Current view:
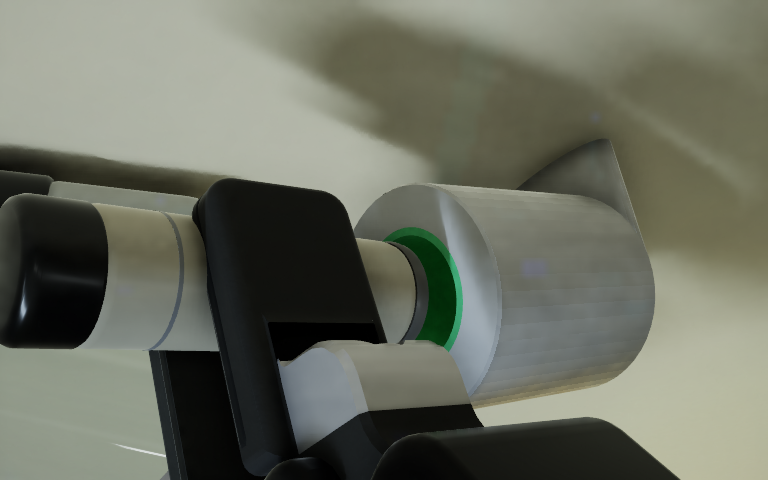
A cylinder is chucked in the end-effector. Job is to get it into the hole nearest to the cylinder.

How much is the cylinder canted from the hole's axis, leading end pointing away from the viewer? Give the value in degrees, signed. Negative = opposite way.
0
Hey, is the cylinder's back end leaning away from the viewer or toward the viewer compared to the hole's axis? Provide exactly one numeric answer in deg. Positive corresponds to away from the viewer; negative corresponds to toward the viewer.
0
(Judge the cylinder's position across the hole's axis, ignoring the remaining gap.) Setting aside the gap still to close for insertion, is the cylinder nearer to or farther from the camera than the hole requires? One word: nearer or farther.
nearer
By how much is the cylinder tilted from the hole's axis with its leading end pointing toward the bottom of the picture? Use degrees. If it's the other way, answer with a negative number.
+5
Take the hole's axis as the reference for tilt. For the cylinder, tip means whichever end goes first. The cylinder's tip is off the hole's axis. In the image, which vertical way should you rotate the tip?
Up
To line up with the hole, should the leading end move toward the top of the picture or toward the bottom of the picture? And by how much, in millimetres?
down, 0.3 mm
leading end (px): x=391, y=298
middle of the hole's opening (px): x=410, y=299
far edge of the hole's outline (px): x=368, y=301
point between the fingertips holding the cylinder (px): x=240, y=237
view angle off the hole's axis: 47 deg
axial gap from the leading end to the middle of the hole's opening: 5.9 mm
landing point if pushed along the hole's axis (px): x=417, y=297
